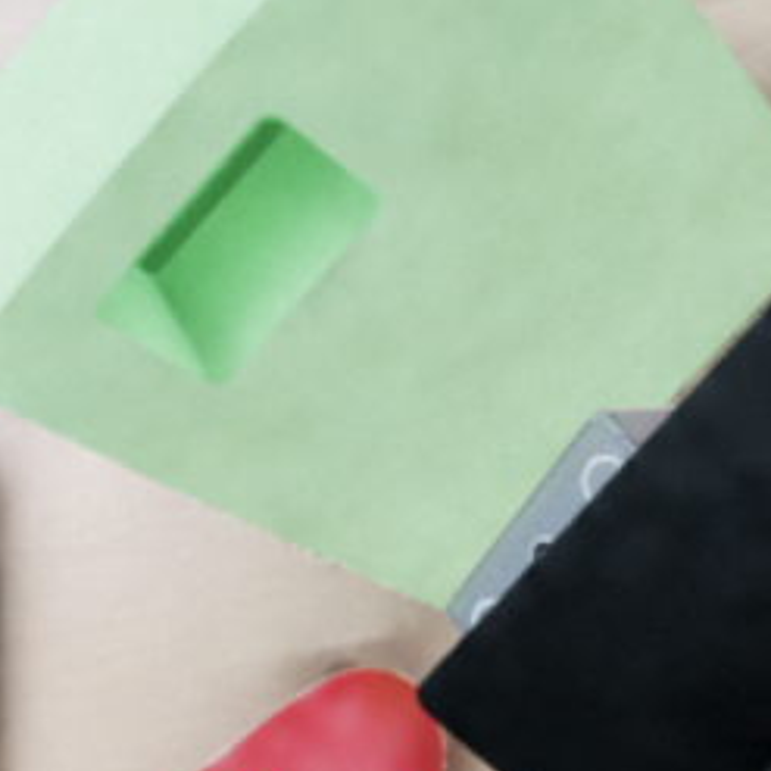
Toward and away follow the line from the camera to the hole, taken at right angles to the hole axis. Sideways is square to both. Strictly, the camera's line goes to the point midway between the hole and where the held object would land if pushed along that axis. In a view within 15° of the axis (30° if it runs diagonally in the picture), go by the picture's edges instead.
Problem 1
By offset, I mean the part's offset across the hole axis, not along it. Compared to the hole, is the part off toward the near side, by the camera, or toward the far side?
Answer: Toward the far side, 13.9 mm.
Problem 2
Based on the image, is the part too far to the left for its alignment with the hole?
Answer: No
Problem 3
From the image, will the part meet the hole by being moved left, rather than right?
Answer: Yes
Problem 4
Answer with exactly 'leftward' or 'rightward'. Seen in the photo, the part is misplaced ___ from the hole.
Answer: rightward
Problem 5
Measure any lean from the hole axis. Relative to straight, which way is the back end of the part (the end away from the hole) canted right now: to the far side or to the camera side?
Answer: Far side
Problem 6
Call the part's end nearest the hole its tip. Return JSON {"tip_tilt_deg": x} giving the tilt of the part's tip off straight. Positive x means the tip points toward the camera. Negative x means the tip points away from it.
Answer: {"tip_tilt_deg": 13}
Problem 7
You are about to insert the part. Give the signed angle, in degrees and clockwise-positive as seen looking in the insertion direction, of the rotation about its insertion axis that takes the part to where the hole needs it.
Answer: +20°
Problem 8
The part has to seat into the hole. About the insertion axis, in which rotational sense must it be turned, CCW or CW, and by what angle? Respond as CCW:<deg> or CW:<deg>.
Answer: CW:20
